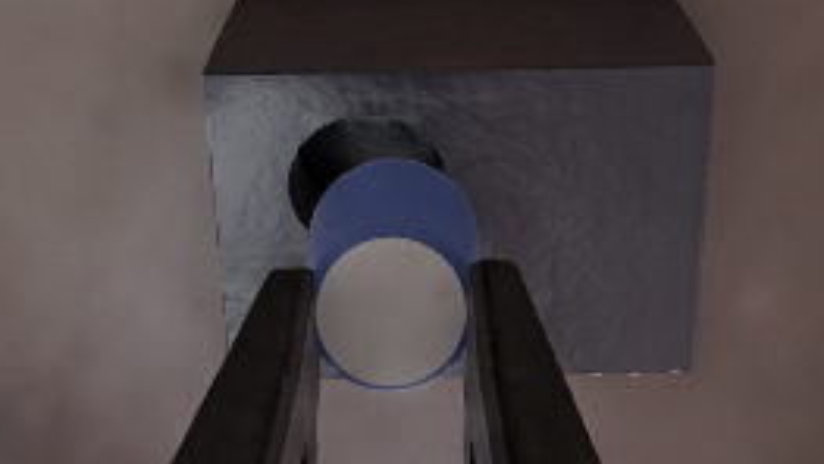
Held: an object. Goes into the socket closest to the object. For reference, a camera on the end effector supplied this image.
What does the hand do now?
Tilt the object's tail end 14° further from the camera, pivoting on its leading end. Shift the object 4 mm to the left and 2 mm further from the camera. Then guide it straight in.
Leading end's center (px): [393, 241]
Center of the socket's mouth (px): [367, 186]
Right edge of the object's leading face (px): [478, 246]
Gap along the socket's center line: 13 mm
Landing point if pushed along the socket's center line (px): [396, 172]
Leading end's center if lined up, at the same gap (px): [361, 256]
